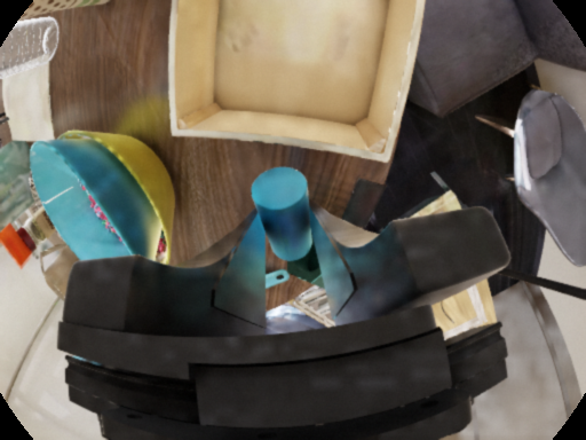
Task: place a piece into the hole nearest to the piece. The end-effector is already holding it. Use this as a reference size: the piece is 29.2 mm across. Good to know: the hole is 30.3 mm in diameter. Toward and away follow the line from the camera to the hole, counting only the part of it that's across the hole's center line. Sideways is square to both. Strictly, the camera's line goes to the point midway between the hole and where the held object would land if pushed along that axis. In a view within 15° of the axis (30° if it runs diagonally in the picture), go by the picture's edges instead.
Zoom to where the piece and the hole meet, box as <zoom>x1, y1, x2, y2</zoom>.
<zoom>160, 120, 350, 310</zoom>
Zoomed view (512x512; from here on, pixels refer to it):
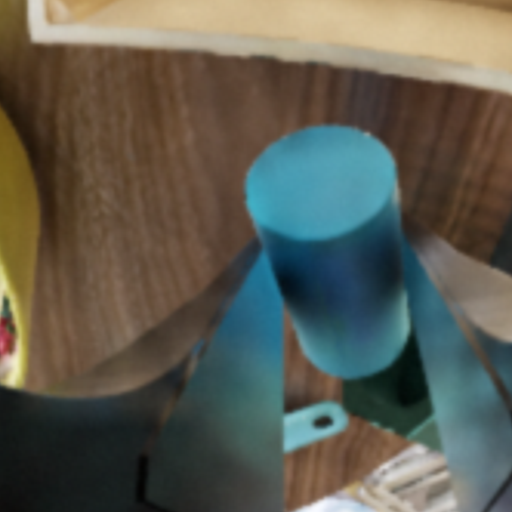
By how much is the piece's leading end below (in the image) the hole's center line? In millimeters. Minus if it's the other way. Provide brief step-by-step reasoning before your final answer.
Leading end at (353, 329), hole at (402, 358)
Gap along the axis ≈ 29.6 mm
Pushed straight in, it lands at (402, 361)
Its miss has a component of 2.2 px down in the image
Scale that way ≈ 3.29 px/mm
Offset = 2.2 / 3.29 = 0.7 mm
=> +0.7
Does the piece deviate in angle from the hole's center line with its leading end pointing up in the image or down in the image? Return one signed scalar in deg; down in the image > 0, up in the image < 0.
+20
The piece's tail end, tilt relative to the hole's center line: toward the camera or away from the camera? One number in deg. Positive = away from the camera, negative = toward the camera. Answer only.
-14
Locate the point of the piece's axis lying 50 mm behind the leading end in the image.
(326, 209)
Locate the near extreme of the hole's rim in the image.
(439, 383)
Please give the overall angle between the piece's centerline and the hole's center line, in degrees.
24 deg
